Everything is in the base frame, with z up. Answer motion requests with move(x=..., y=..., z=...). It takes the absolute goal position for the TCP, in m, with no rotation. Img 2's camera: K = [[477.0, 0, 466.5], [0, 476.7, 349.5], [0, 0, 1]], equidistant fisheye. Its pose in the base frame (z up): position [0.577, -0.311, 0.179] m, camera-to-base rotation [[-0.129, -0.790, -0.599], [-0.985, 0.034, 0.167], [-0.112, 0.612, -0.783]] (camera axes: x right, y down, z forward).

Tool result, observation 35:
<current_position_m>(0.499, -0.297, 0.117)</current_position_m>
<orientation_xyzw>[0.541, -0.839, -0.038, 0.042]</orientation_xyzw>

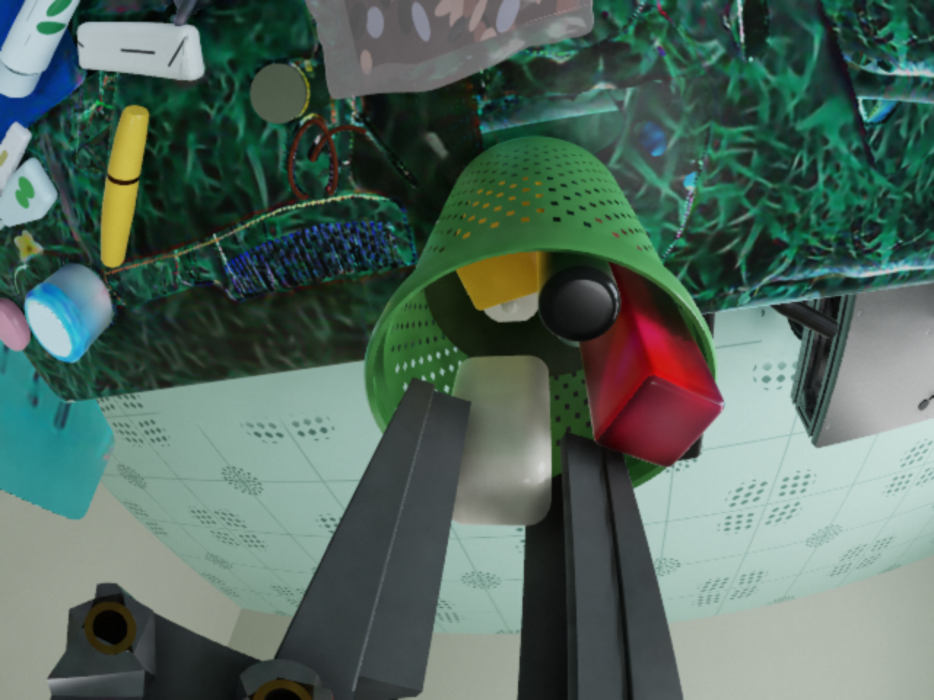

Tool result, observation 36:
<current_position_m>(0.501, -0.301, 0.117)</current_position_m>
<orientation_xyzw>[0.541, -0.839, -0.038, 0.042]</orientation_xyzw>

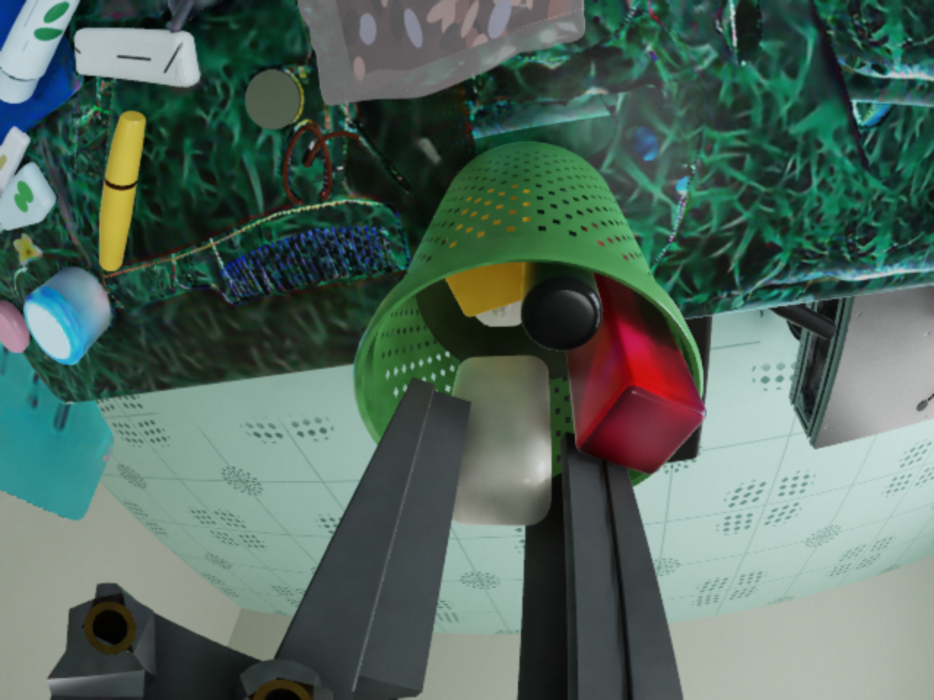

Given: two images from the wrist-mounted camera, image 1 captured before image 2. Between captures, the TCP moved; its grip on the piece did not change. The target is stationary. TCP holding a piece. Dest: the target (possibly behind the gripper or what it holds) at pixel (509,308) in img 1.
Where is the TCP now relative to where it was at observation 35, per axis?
(0.002, -0.004, 0.000)
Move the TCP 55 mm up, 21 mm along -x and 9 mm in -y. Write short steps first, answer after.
Now at (0.501, -0.301, 0.117)
Move by (-0.021, -0.009, 0.055)
x: 0.501 - 0.021 = 0.480
y: -0.301 - 0.009 = -0.310
z: 0.117 + 0.055 = 0.172
Answer: move(x=0.480, y=-0.310, z=0.172)
